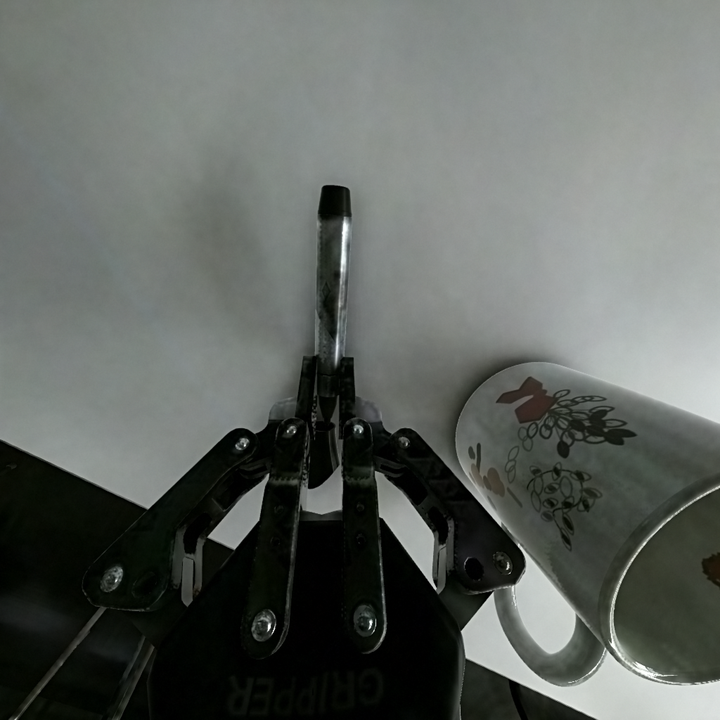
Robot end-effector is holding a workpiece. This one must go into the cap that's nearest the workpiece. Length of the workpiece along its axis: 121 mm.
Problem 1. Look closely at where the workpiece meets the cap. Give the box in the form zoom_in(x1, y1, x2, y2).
zoom_in(270, 370, 370, 470)
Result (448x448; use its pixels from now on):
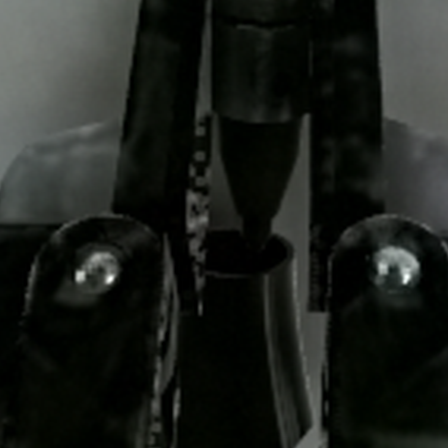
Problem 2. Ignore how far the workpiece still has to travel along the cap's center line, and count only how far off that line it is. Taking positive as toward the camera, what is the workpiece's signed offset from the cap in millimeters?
+2.8 mm
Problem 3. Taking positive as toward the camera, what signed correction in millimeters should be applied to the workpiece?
-2.8 mm
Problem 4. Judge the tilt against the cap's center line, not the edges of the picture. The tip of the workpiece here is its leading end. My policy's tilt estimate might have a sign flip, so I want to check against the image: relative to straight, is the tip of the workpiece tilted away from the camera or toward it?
The tip is tilted away from the camera.
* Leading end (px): [255, 251]
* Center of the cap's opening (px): [235, 251]
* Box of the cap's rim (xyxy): [183, 229, 287, 274]
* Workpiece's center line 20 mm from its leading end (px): [260, 117]
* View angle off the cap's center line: 65°
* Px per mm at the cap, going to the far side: 3.3
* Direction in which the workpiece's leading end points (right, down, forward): [-0.08, 0.92, 0.38]
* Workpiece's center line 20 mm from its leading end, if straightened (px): [263, 105]
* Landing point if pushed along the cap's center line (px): [255, 260]
